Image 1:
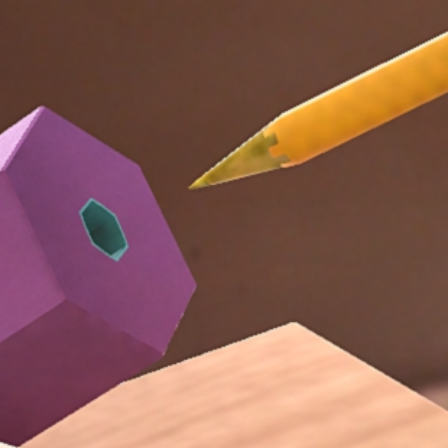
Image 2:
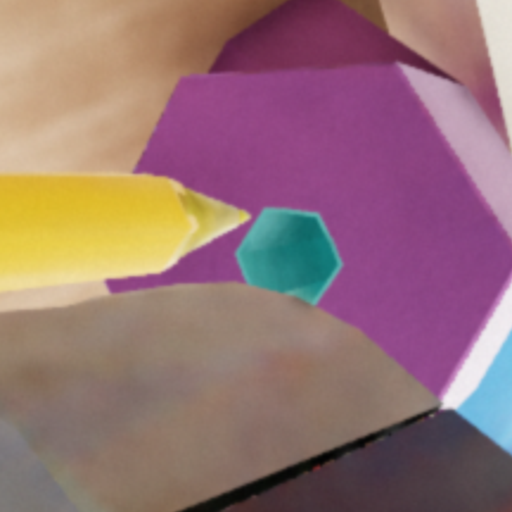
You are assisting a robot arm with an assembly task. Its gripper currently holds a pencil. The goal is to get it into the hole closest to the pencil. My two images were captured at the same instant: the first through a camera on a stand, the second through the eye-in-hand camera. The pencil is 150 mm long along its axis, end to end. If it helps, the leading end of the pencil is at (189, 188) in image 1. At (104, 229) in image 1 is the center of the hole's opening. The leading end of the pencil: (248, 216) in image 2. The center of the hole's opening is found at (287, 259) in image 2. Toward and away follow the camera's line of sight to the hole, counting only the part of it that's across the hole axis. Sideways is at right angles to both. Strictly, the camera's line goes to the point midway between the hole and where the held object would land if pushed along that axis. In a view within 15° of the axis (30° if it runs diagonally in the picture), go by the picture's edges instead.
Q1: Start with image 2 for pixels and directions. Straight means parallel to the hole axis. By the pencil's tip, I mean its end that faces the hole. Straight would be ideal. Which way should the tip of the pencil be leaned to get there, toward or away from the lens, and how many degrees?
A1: Away from the lens, 8°

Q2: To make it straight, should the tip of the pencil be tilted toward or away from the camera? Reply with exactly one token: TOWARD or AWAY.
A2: AWAY

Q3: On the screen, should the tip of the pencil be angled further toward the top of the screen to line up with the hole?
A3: Yes

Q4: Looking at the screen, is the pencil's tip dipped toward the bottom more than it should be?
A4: Yes

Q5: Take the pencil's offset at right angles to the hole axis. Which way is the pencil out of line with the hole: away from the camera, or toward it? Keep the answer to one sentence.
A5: It is out of line toward the camera.

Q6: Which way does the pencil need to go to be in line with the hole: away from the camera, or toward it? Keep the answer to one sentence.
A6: It needs to go away from the camera.
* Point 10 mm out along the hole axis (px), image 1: (149, 199)
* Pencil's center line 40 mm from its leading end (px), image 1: (409, 80)
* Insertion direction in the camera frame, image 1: [-0.76, 0.42, 0.50]
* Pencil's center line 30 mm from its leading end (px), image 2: (58, 226)
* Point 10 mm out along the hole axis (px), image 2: (259, 265)
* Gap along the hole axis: 19.9 mm
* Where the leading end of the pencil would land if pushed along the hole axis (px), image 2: (307, 209)
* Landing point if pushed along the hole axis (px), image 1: (97, 248)
